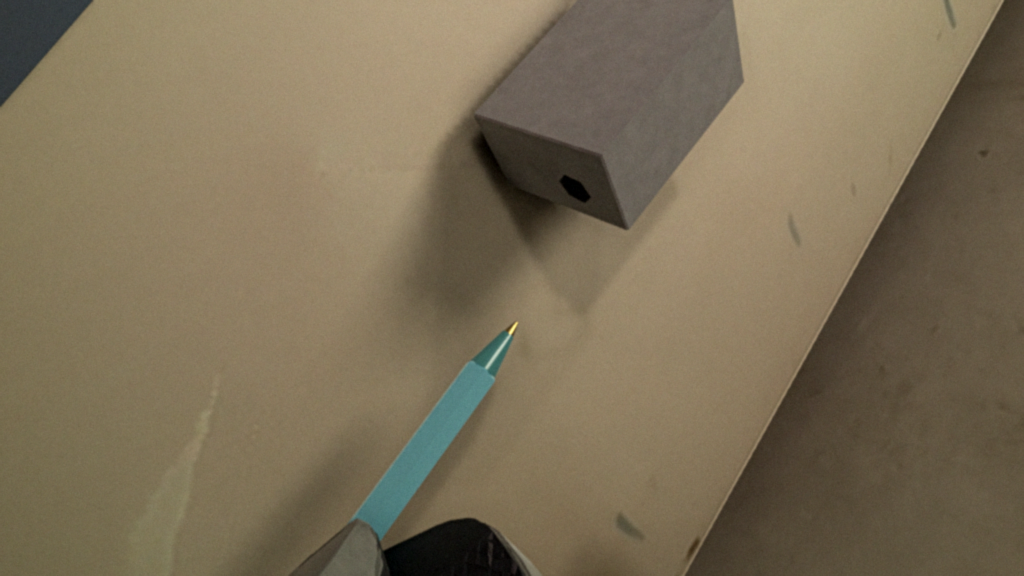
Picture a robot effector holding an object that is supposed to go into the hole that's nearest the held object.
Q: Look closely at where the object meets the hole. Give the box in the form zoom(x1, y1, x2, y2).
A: zoom(390, 90, 790, 490)
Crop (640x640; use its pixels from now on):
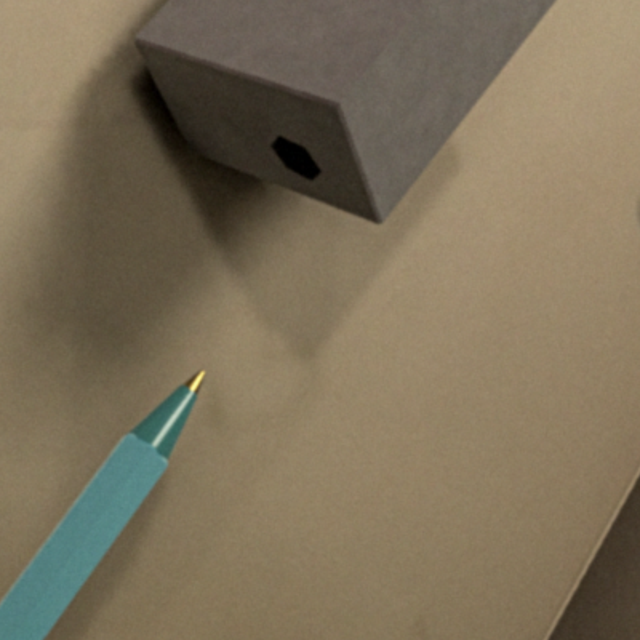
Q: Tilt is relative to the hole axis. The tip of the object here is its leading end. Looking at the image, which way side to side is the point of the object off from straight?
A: Left
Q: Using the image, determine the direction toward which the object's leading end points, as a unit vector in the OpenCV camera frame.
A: [0.56, -0.75, 0.34]
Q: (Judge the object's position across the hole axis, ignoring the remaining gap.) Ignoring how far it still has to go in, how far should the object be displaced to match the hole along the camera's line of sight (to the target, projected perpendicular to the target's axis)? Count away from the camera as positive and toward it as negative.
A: -4.0 mm
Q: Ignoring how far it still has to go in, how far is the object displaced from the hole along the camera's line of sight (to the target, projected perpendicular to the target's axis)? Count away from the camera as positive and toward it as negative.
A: +4.0 mm
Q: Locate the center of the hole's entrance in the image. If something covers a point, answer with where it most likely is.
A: (295, 158)
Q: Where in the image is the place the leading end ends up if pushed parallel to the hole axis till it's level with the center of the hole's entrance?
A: (335, 205)
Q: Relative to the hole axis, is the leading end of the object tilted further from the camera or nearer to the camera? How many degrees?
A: Further, 4 deg
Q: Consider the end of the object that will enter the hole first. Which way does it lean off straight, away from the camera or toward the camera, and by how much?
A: Away from the camera, 4°
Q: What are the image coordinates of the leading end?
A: (202, 372)
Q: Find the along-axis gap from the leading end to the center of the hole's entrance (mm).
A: 32.4 mm
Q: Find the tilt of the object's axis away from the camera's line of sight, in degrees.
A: 72 deg
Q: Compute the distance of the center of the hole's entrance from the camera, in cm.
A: 17.1 cm
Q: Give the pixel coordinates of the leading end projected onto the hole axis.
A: (157, 326)
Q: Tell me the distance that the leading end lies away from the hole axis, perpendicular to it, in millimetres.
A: 9.7 mm
